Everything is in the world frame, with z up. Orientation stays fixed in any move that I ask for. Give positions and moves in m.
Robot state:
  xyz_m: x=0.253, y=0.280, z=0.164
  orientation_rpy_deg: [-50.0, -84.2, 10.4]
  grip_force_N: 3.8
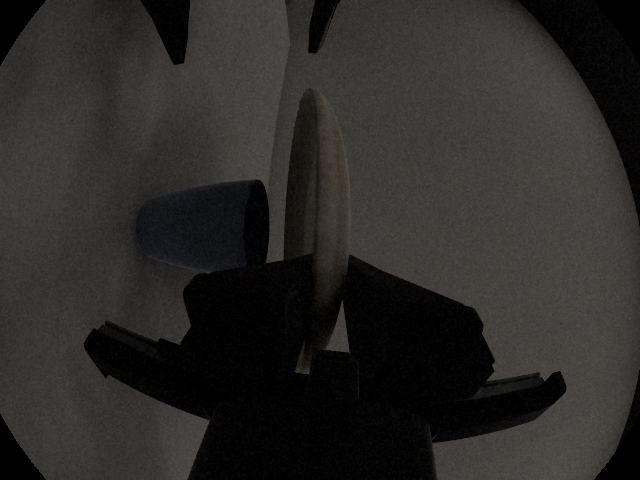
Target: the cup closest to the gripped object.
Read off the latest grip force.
3.8 N

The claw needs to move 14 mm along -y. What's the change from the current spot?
x=0.000, y=-0.014, z=0.000
